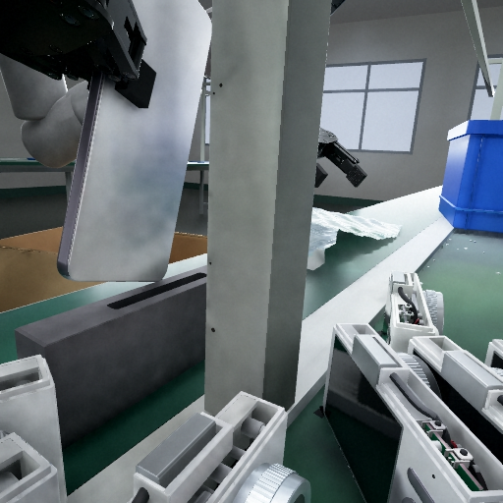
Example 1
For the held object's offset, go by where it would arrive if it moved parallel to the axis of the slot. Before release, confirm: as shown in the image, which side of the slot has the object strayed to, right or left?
Left
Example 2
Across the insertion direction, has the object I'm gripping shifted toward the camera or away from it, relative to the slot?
It has shifted toward the camera.
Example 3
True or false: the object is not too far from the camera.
True
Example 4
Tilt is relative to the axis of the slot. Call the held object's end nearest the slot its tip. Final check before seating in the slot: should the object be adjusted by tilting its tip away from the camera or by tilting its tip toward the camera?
It should be adjusted by tilting its tip 12.7° away from the camera.
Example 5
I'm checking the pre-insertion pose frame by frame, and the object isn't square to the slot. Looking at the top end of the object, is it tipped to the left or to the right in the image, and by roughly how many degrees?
To the right, about 11.2°
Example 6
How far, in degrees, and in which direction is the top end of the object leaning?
11.2° to the right
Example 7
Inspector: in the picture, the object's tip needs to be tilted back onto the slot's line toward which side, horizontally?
Right
